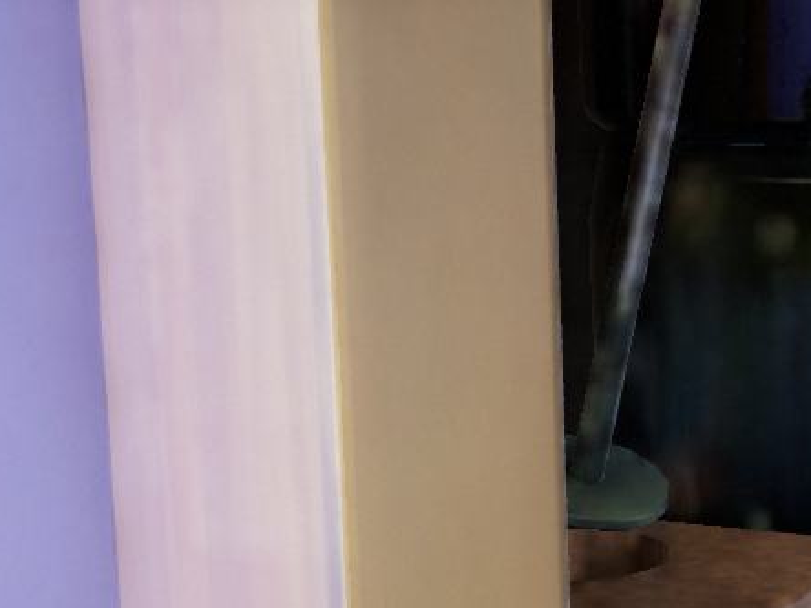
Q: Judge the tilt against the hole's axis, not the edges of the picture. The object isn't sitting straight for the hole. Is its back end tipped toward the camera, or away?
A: Toward
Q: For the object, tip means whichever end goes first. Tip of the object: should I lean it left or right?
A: Right.
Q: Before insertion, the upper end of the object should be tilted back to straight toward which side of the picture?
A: Left
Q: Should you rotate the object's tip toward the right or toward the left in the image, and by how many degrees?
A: Toward the right, 12°
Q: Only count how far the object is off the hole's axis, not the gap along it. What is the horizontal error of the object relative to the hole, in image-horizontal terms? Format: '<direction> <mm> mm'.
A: right 1.7 mm
